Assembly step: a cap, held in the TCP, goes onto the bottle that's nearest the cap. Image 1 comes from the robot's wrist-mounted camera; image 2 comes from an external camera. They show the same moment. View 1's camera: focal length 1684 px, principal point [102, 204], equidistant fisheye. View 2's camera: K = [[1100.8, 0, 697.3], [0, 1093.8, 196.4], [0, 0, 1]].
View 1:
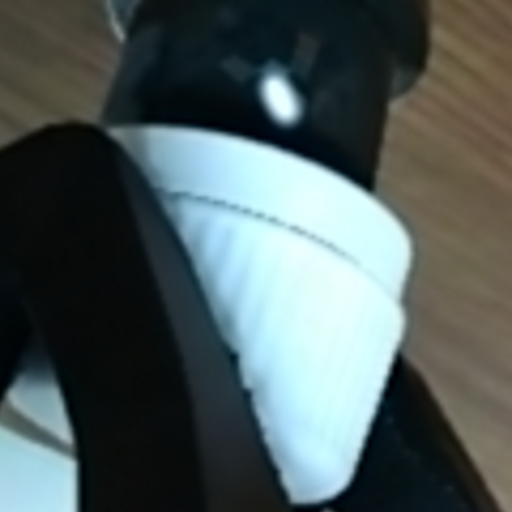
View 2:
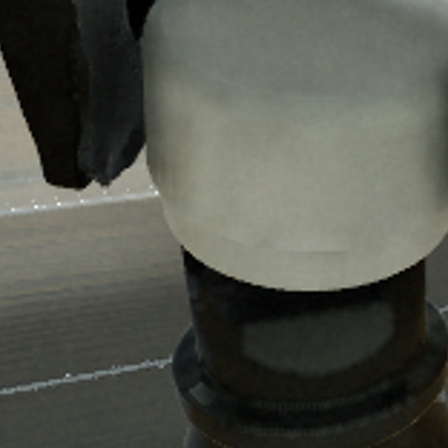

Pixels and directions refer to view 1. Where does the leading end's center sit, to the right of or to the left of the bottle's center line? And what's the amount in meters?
Right, 0.002 m
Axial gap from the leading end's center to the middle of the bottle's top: 0.004 m
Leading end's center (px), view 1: [243, 206]
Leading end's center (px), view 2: [315, 196]

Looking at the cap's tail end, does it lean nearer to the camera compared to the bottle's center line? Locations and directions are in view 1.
No
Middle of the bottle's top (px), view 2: [307, 231]
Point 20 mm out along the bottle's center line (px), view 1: [179, 378]

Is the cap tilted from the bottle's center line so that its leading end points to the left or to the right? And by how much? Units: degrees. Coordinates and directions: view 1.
Right, 3.5 deg

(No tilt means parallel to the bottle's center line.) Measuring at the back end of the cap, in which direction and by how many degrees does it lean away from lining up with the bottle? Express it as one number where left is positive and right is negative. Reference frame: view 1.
+3.5°
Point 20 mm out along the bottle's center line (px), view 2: [292, 56]
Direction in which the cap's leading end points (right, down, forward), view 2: [-0.21, 0.77, 0.61]
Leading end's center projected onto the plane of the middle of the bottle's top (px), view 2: [318, 224]
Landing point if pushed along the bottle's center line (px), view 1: [252, 171]
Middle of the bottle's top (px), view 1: [232, 168]
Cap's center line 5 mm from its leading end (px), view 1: [226, 260]
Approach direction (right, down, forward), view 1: [0.24, -0.84, 0.49]

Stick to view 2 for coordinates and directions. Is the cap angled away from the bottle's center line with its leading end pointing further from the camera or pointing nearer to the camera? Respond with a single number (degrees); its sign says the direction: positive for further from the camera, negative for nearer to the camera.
+10.1

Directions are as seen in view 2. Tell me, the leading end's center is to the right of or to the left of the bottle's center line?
Right

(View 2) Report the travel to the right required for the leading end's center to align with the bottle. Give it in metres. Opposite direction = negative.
-0.001
